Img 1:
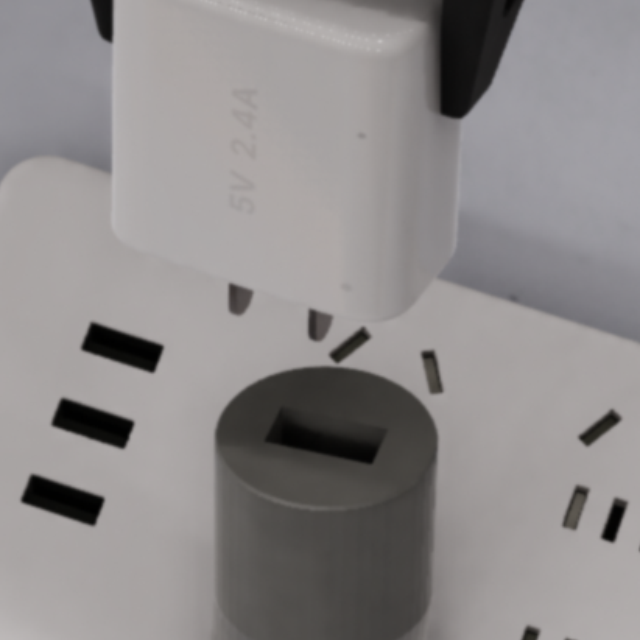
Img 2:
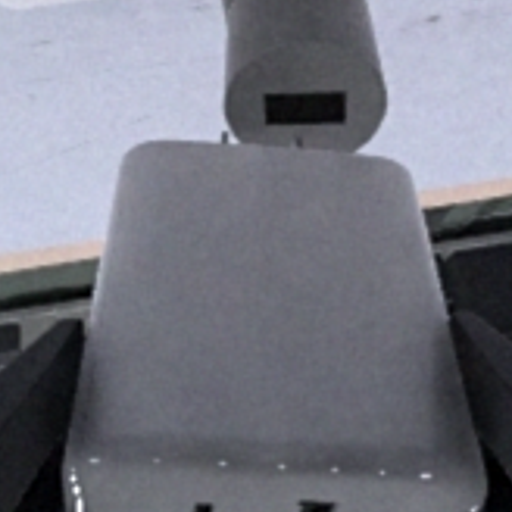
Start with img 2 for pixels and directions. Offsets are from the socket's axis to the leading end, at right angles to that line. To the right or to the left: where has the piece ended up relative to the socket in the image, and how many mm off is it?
To the left, 9 mm

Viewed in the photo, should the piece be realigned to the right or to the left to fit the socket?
Right

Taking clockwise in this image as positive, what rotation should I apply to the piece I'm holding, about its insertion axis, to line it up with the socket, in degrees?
-9°

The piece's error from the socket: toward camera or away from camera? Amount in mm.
Toward camera, 6 mm.

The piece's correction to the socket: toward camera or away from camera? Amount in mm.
Away from camera, 6 mm.

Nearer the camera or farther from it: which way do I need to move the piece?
Farther from it.

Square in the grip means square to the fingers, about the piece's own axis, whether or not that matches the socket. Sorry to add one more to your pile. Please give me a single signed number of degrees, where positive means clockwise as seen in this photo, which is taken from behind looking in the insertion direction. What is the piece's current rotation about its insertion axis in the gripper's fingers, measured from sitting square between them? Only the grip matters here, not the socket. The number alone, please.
8

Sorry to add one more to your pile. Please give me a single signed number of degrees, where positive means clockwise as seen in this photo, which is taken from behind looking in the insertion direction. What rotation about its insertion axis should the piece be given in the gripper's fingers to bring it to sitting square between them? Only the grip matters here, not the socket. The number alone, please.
-8

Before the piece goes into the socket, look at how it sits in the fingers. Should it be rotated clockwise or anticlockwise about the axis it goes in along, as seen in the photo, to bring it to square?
It should be rotated anticlockwise.
